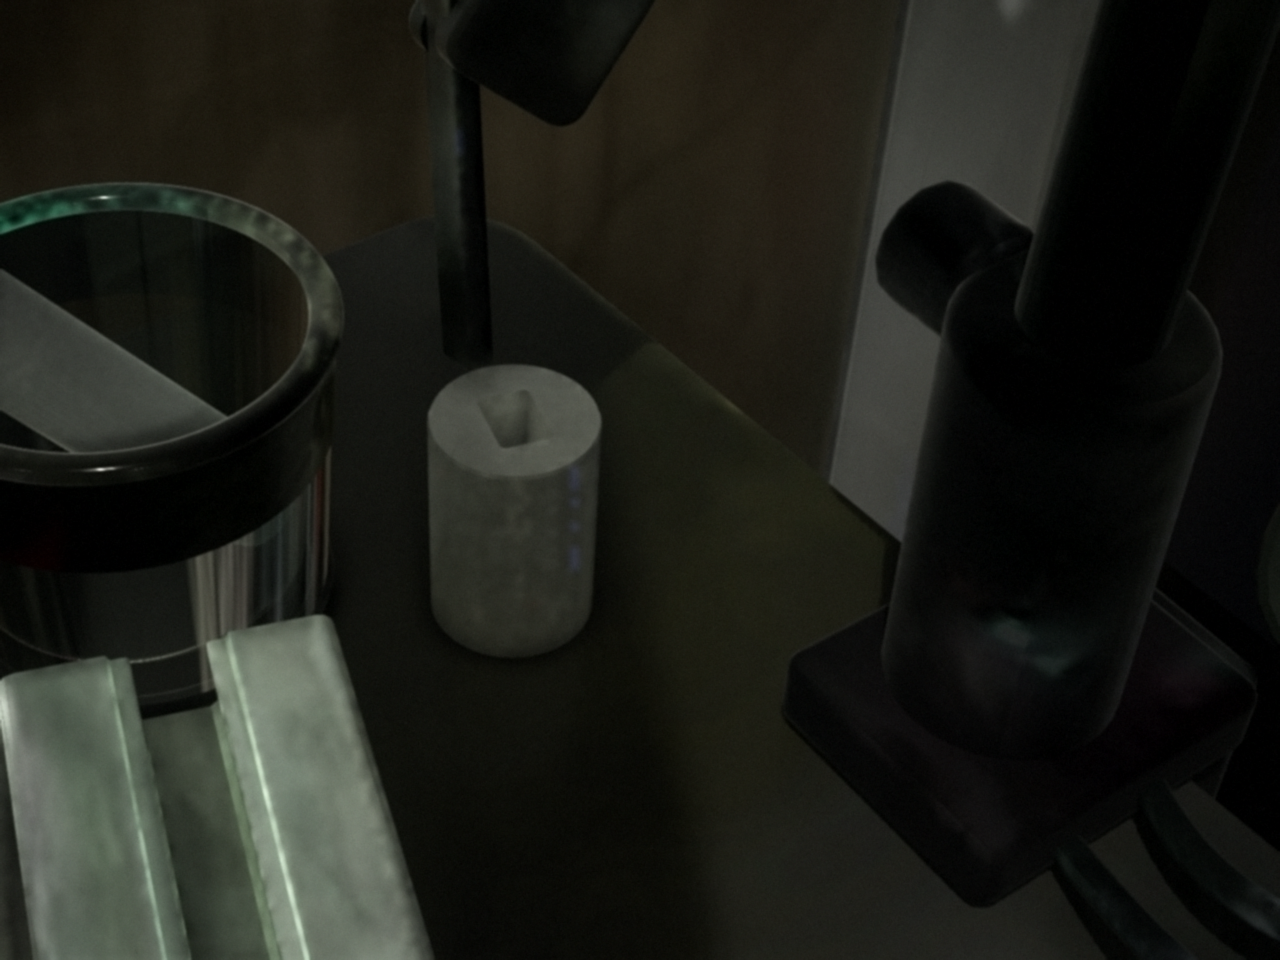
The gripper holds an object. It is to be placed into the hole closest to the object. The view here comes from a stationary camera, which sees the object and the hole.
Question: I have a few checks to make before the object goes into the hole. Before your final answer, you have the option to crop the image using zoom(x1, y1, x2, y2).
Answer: zoom(280, 170, 640, 530)
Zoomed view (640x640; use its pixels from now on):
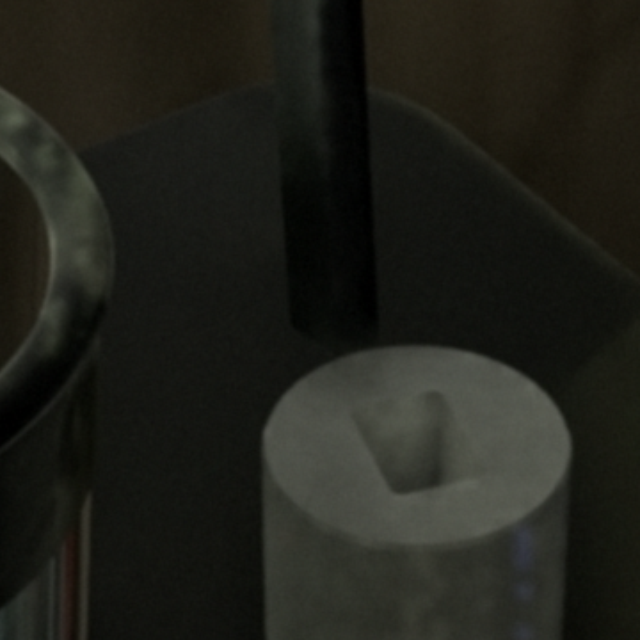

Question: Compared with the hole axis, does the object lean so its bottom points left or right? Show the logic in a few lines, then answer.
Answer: Bottom at (334, 338)
20 mm back along its center line: (321, 102)
If it were straight, that would be at (334, 132)
The difference has a component of 13.7 px left
At about 13.19 px/mm, that's 13.7 / 13.19 = 1.0 mm
Its tail end leans asin(1.0 / 20) = 3° that way, so its bottom points right
Answer: right

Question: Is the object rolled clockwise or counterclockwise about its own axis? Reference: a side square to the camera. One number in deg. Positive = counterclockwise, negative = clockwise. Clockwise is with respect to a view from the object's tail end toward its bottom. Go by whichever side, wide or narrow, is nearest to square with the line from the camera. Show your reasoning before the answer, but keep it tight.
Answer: Across its bottom, its midline runs from (312, 345) to (357, 331)
Square to the camera, that would run from (308, 339) to (361, 336)
So it's rolled about 30° counterclockwise
Answer: +30

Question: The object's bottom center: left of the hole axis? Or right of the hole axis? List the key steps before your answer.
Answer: Bottom at (334, 338), hole at (417, 442)
Gap along the axis ≈ 7.2 mm
Pushed straight in, it lands at (335, 408)
Its miss has a component of 82.3 px left
Scale that way ≈ 12.51 px/mm
Offset = 82.3 / 12.51 = 6.6 mm
Answer: left

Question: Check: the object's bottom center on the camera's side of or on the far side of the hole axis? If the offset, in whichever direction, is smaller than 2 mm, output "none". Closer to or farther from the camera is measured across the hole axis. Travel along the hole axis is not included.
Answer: far side

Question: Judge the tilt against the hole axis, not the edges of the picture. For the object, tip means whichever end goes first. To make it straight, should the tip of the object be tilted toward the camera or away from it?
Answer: The tip should be tilted 14° away from the camera.

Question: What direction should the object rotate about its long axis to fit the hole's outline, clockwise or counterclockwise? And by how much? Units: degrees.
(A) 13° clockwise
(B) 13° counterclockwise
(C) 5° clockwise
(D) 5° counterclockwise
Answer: A

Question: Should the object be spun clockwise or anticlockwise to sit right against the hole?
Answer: clockwise
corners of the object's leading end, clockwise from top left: (288, 328), (332, 315), (382, 347), (337, 361)
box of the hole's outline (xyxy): [347, 389, 488, 496]
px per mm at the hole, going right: 12.6
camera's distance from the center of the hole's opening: 29.9 cm
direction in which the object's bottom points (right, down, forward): [0.01, 0.87, 0.48]
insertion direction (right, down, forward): [-0.05, 0.74, 0.67]
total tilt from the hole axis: 14°
